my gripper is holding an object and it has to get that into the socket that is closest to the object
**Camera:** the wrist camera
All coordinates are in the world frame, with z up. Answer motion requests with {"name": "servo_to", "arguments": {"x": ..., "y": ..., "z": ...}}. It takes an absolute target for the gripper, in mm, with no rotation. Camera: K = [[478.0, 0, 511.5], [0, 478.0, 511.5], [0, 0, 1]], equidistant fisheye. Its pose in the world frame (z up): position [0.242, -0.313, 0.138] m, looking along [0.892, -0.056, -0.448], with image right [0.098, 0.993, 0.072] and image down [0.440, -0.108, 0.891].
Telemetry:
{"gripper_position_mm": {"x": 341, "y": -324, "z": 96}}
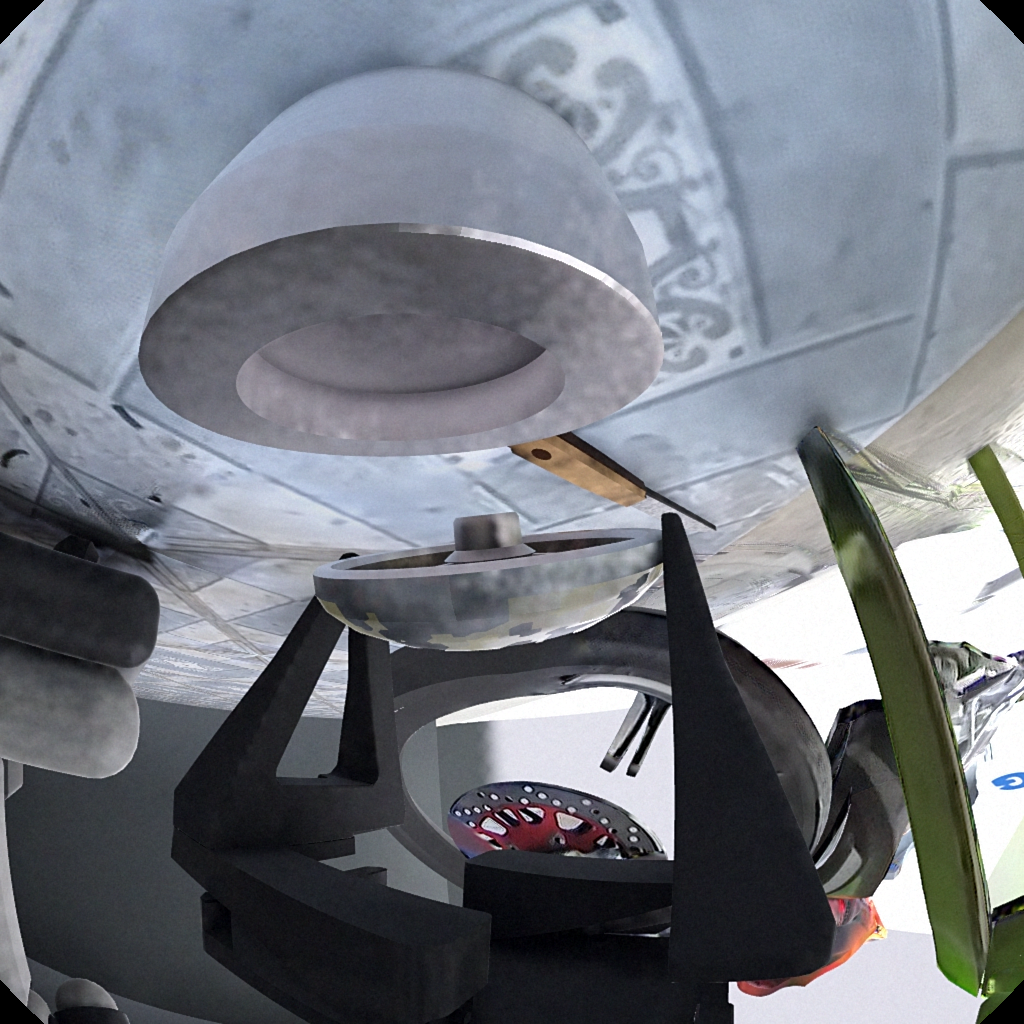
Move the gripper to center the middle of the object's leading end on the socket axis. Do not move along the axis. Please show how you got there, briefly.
Now at {"x": 341, "y": -324, "z": 96}
Move by {"x": 1, "y": -19, "z": -1}
x: 341 + 1 = 342
y: -324 - 19 = -343
z: 96 - 1 = 95
So: {"name": "servo_to", "arguments": {"x": 342, "y": -343, "z": 95}}
